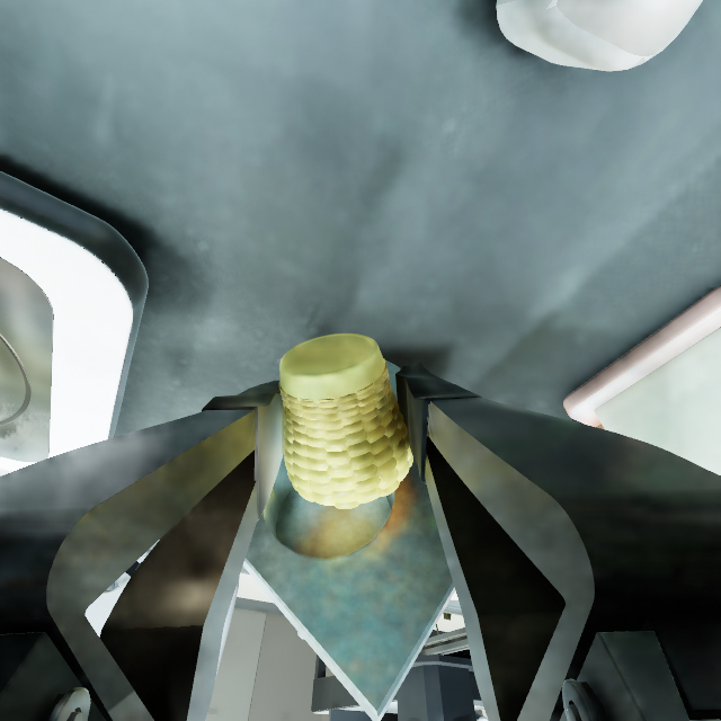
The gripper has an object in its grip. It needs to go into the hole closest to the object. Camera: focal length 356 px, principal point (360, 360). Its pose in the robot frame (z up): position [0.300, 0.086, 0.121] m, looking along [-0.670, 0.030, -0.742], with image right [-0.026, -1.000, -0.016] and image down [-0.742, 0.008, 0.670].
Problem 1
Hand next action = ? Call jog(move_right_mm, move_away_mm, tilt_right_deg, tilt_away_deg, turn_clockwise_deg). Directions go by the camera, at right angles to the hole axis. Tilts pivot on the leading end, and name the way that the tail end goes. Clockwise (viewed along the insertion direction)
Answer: jog(-7.9, -4.5, 5, -17, 0)

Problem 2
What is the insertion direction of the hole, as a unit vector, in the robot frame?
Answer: [-1.00, 0.00, 0.00]

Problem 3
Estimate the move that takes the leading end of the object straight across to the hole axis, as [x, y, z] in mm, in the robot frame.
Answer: [0.0, 7.1, 5.7]

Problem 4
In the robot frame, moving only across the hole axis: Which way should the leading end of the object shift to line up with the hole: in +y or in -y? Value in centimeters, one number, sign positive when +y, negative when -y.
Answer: +0.71

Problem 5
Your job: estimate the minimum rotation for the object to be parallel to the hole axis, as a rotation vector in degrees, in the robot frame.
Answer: [0, -16, -7]

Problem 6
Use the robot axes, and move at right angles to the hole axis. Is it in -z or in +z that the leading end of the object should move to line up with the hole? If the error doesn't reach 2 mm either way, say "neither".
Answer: +z
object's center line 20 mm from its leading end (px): (340, 406)
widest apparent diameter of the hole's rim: 135 px
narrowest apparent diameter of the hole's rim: 122 px
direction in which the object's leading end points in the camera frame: [0.15, 0.89, 0.44]
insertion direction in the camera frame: [0.03, 0.74, 0.67]
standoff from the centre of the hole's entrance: 0.61 cm
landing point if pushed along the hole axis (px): (352, 470)
